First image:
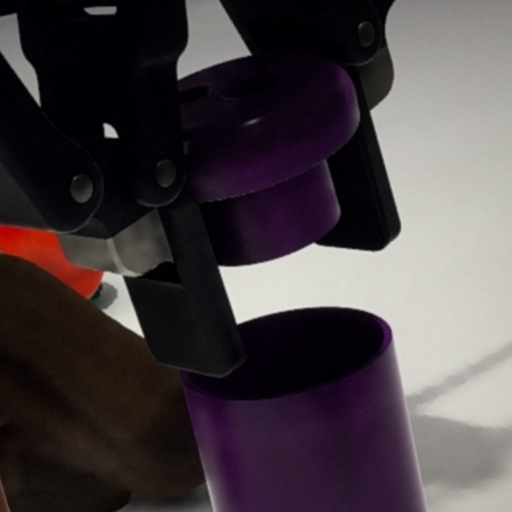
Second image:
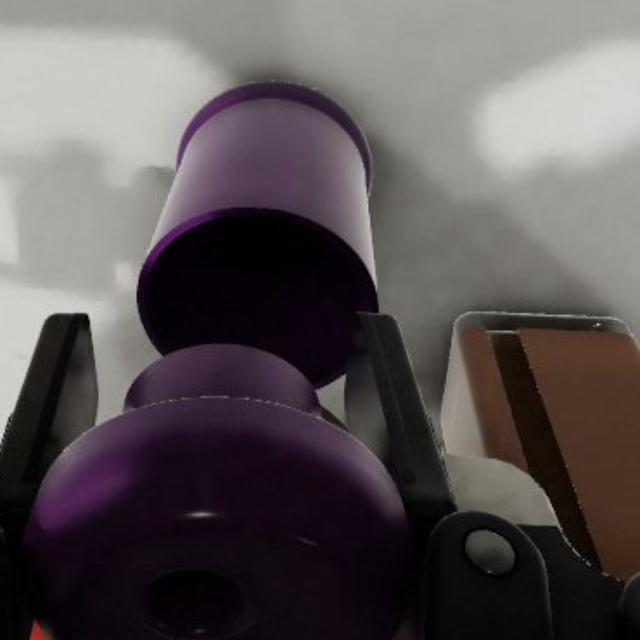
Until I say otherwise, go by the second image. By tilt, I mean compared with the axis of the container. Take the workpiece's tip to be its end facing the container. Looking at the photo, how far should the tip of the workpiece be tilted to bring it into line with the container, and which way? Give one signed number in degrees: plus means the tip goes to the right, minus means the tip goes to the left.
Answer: 5.7°
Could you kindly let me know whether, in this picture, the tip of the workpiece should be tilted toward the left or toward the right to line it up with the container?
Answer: The tip should be tilted toward the right.
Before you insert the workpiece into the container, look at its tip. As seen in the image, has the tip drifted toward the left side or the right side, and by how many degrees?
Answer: The left side, 5.7 degrees
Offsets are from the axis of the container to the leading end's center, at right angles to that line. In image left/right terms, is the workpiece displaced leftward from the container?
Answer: Yes
